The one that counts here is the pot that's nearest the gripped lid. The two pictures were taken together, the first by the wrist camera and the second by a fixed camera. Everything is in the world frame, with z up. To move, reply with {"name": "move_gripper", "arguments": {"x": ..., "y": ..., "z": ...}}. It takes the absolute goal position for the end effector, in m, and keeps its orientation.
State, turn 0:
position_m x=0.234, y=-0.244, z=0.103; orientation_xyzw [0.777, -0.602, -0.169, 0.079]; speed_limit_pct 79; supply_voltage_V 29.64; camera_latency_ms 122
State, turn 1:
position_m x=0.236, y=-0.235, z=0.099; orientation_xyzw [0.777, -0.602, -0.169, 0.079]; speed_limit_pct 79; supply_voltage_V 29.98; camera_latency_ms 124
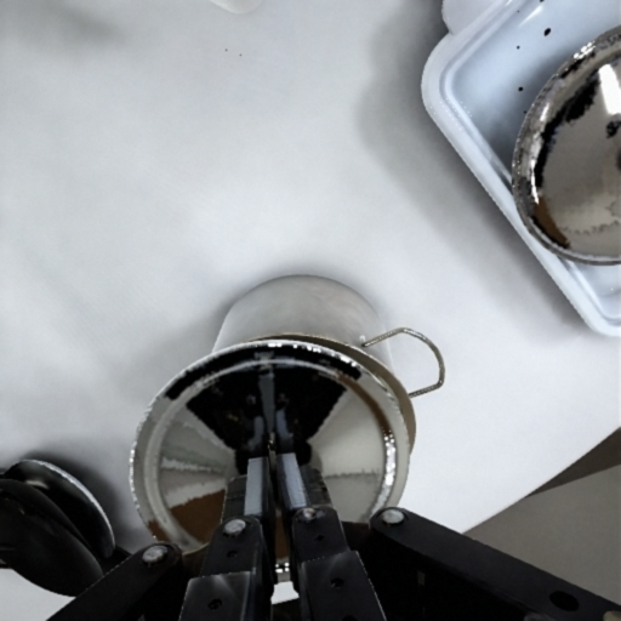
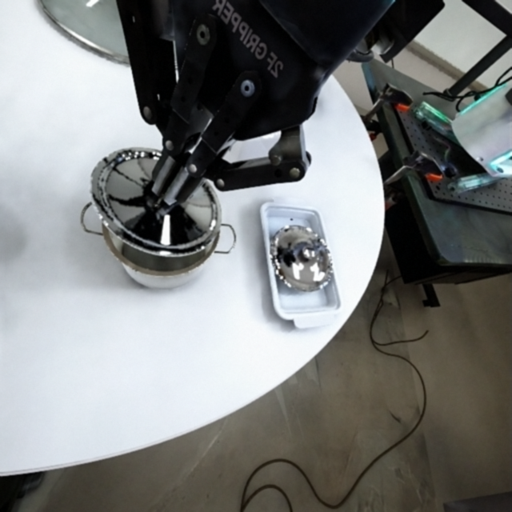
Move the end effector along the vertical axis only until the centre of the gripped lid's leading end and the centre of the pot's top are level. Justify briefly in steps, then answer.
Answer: Now at x=0.236, y=-0.235, z=0.099
Move by x=0.000, y=0.000, z=-0.024
x: 0.236 + 0.000 = 0.236
y: -0.235 + 0.000 = -0.235
z: 0.099 - 0.024 = 0.075
=> {"name": "move_gripper", "arguments": {"x": 0.236, "y": -0.235, "z": 0.075}}
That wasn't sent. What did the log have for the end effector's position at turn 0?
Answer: x=0.234, y=-0.244, z=0.103
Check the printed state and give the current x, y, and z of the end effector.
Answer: x=0.236, y=-0.235, z=0.099
